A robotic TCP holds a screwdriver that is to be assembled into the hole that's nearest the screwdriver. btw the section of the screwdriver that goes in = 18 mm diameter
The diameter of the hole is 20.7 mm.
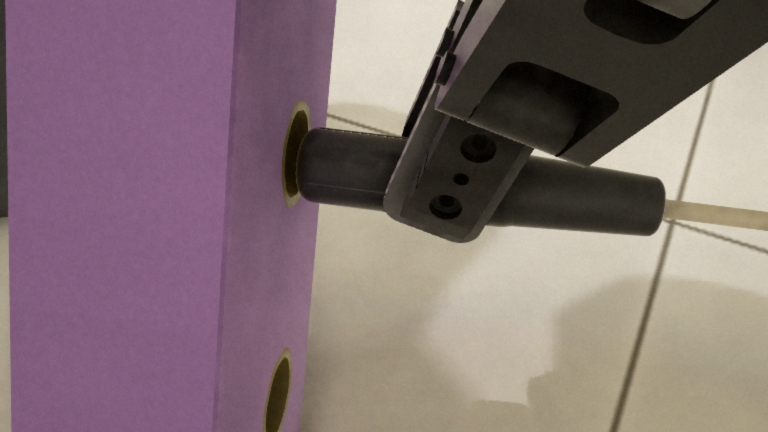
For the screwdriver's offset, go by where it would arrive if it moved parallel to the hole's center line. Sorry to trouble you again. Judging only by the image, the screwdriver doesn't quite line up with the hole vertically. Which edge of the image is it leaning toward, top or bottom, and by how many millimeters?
Bottom, 2 mm
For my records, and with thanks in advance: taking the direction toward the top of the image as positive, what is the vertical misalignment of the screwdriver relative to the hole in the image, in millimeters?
-2 mm
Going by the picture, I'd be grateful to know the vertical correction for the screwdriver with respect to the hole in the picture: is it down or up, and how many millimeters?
Up, 2 mm
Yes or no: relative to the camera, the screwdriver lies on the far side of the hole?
Yes
